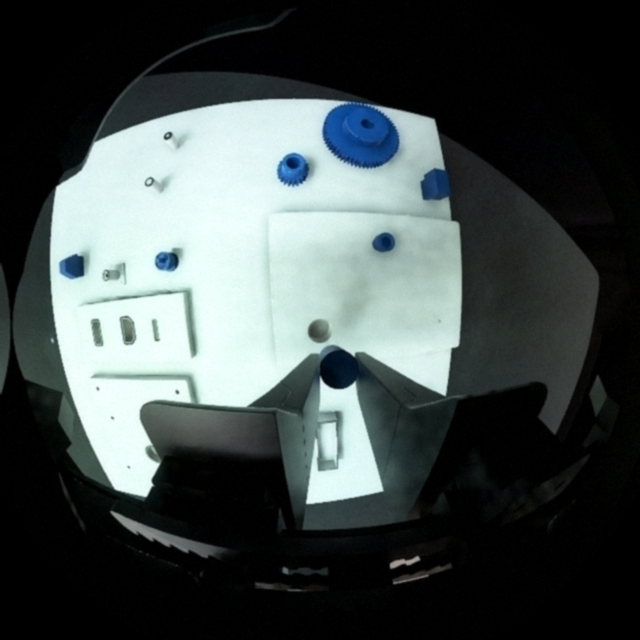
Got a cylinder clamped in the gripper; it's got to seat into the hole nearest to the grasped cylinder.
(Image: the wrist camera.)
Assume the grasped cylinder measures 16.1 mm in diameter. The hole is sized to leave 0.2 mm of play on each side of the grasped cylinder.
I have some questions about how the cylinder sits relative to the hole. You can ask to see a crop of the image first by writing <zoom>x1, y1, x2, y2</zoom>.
<zoom>270, 280, 400, 410</zoom>
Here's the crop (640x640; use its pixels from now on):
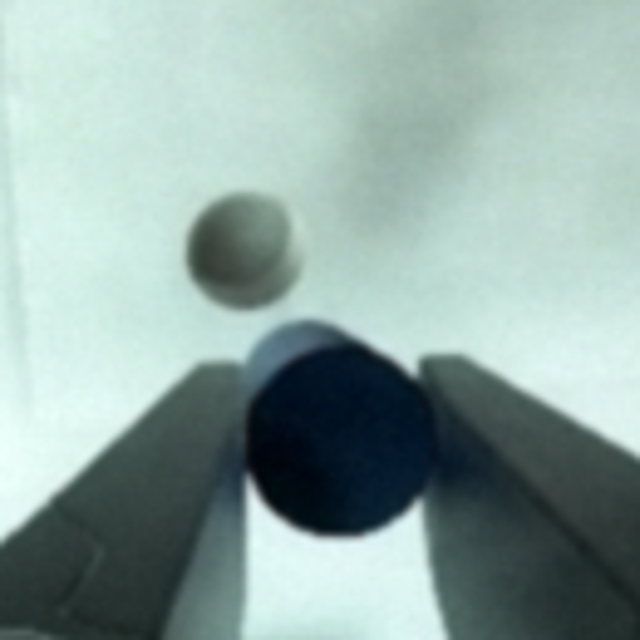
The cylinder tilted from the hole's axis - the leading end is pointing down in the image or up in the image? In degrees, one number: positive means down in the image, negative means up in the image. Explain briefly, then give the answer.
Leading end at (306, 386)
30 mm back along its center line: (324, 415)
If it were straight, that would be at (362, 479)
The difference has a component of 62.4 px up in the image
At about 9.49 px/mm, that's 62.4 / 9.49 = 6.6 mm
Its rear end leans asin(6.6 / 30) = 13° that way, so its leading end points down in the image
Answer: +13
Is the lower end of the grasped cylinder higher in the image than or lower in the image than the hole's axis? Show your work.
Leading end at (306, 386), hole at (247, 251)
Gap along the axis ≈ 25.4 mm
Pushed straight in, it lands at (273, 330)
Its miss has a component of 80.0 px down in the image
Scale that way ≈ 6.94 px/mm
Offset = 80.0 / 6.94 = 11.5 mm
Answer: lower
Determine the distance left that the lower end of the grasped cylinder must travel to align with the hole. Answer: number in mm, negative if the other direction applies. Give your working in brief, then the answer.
Leading end at (306, 386), hole at (247, 251)
Gap along the axis ≈ 25.4 mm
Pushed straight in, it lands at (273, 330)
Its miss has a component of 25.4 px right
Scale that way ≈ 7.08 px/mm
Offset = 25.4 / 7.08 = 3.6 mm
Answer: +3.6
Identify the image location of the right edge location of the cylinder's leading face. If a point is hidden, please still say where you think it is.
(372, 383)
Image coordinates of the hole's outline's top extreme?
(247, 190)
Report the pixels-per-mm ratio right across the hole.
7.1
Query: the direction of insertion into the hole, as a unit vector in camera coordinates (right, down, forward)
[-0.14, -0.16, 0.98]
